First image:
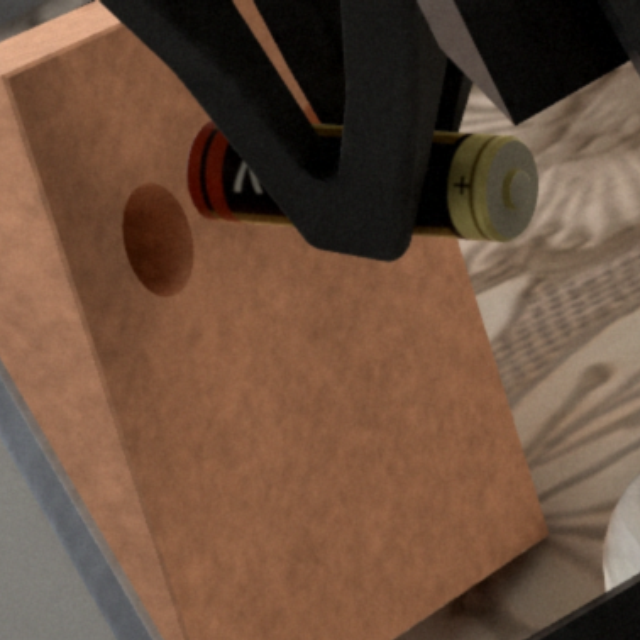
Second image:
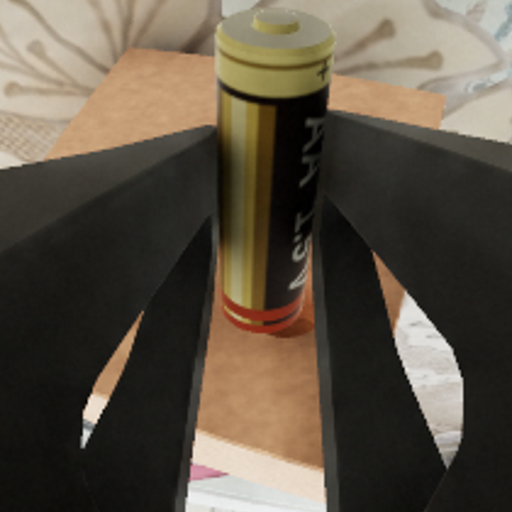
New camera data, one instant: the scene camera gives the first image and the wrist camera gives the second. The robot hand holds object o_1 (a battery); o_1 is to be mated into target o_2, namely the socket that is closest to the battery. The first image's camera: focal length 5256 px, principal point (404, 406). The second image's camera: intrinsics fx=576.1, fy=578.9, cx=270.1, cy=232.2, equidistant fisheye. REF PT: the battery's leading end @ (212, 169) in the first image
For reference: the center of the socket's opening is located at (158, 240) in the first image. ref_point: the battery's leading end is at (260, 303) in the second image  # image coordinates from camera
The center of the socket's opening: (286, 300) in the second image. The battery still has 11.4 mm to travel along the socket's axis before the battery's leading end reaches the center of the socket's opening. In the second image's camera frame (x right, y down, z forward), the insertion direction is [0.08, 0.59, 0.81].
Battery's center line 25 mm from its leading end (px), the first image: (363, 179)
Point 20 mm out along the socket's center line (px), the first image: (274, 214)
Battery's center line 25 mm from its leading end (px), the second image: (267, 186)
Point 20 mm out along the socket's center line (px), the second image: (279, 240)
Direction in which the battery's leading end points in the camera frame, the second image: [-0.05, 0.74, 0.67]
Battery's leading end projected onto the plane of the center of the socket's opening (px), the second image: (266, 333)
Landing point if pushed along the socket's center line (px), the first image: (146, 184)
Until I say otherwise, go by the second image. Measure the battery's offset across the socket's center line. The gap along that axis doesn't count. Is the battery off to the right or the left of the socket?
It's off to the left.
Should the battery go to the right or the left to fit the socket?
It should go to the right.
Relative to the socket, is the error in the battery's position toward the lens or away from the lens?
Toward the lens
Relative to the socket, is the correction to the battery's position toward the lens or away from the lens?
Away from the lens
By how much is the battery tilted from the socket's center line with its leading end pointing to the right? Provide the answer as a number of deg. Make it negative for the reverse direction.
-8.6
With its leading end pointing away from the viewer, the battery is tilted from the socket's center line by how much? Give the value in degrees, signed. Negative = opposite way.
-10.7
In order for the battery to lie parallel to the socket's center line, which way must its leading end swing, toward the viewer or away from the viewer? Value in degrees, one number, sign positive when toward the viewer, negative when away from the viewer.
-10.7
